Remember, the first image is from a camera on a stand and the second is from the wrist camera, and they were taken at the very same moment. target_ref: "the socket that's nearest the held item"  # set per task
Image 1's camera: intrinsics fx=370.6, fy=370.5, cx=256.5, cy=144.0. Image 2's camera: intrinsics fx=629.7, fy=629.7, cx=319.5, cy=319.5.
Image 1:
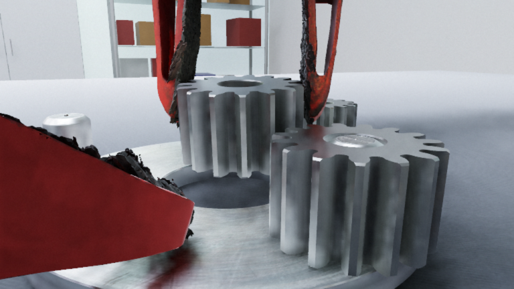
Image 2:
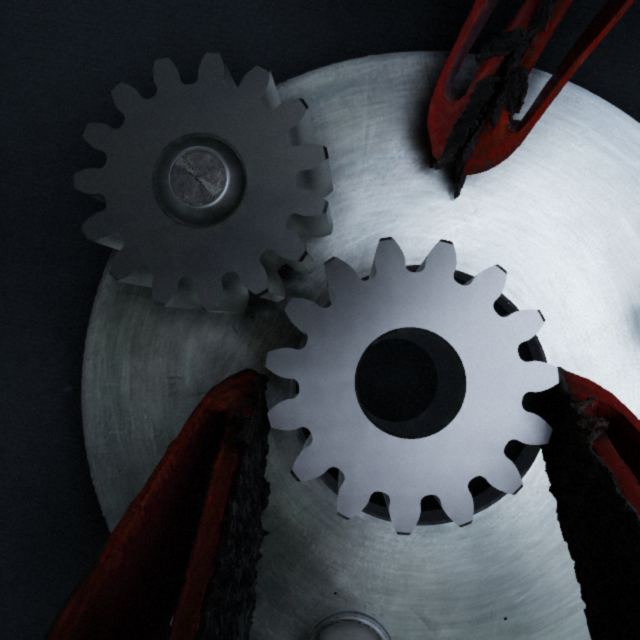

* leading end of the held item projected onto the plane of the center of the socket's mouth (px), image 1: (242, 184)
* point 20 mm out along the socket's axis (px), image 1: (228, 127)
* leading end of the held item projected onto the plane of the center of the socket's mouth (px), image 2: (392, 375)
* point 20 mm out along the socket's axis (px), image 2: (431, 408)
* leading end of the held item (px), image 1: (242, 154)
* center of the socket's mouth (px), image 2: (419, 395)
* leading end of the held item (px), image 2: (395, 380)
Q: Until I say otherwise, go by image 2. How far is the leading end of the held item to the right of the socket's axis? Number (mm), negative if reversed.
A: -5.4
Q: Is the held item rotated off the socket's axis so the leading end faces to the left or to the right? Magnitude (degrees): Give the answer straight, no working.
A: left, 1 degree
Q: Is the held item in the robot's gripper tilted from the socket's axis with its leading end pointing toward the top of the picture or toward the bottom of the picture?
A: down
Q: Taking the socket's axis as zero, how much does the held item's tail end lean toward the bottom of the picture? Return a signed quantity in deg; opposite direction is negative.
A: -4
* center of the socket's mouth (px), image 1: (229, 180)
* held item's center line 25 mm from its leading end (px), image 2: (410, 382)
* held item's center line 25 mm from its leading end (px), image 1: (240, 84)
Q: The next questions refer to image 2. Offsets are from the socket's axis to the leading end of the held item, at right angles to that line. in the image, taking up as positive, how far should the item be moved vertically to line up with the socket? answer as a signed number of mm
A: -3.9 mm
